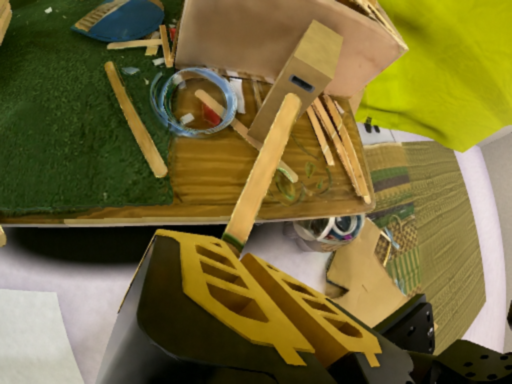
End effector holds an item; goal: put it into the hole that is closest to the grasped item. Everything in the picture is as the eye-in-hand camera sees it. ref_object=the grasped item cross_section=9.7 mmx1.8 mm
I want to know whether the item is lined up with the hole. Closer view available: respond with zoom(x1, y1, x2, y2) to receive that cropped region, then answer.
zoom(250, 40, 370, 160)
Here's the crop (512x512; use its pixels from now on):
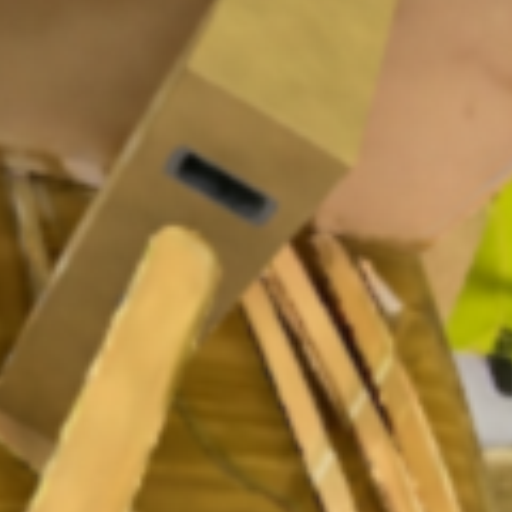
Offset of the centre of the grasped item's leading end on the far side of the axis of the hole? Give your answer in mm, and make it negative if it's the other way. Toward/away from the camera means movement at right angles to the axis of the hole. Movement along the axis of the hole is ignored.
-4.4
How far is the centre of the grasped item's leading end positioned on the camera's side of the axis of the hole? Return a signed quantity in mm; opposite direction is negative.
4.4
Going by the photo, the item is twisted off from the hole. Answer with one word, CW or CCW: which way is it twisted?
CW
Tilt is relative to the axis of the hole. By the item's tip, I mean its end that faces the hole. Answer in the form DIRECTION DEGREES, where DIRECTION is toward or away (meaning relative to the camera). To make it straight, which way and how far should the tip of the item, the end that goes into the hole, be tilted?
away 6
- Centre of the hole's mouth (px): (220, 186)
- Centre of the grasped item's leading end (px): (196, 236)
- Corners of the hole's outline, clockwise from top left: (187, 151), (269, 200), (252, 221), (172, 174)
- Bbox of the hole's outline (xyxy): [172, 151, 269, 221]
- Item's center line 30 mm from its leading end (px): (112, 430)
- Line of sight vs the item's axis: 48°
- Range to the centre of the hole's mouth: 14.5 cm
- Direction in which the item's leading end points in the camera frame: [0.37, -0.88, 0.31]
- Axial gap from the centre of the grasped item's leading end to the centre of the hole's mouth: 16.3 mm
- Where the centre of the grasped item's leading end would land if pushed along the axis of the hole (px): (227, 162)
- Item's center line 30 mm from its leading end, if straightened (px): (121, 415)
